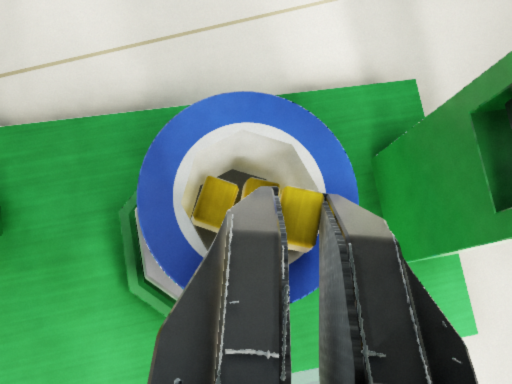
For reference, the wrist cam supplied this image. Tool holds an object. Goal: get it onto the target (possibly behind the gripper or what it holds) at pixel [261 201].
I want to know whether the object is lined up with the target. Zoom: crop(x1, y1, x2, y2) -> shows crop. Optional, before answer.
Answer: crop(180, 140, 360, 320)
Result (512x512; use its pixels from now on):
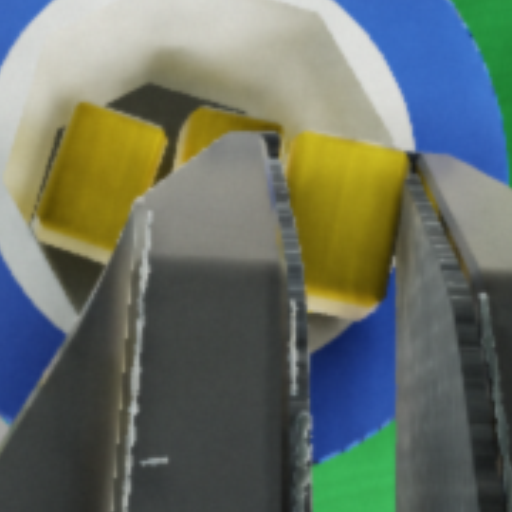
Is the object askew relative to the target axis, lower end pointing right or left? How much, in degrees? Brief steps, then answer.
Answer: Lower end at (329, 236)
10 mm back along its center line: (343, 208)
If it were straight, that would be at (363, 211)
The difference has a component of 20.4 px left
At about 15.36 px/mm, that's 20.4 / 15.36 = 1.3 mm
Its back end leans asin(1.3 / 10) = 7° that way, so its lower end points right
Answer: 7 degrees right
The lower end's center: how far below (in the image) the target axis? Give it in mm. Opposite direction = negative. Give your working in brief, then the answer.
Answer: Lower end at (329, 236), target at (230, 176)
Gap along the axis ≈ 15.5 mm
Pushed straight on, it lands at (286, 267)
Its miss has a component of 90.4 px down in the image
Scale that way ≈ 12.47 px/mm
Offset = 90.4 / 12.47 = 7.2 mm
Answer: +7.2
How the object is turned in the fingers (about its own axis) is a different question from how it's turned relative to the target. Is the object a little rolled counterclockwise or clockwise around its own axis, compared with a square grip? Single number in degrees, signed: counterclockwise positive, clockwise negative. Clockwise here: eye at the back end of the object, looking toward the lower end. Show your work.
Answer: Across its lower end, its midline runs from (273, 224) to (385, 248)
Square in the fingers, that would run from (271, 233) to (386, 240)
So it's rolled about 9° clockwise
Answer: -9
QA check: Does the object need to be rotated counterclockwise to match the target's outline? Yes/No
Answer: Yes
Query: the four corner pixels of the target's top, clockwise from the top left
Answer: (193, 99), (291, 119), (268, 254), (168, 233)
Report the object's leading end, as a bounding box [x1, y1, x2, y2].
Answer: [256, 149, 400, 326]
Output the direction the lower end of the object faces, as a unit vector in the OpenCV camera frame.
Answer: [-0.02, 0.23, 0.97]
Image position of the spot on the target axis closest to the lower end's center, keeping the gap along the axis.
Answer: (266, 133)
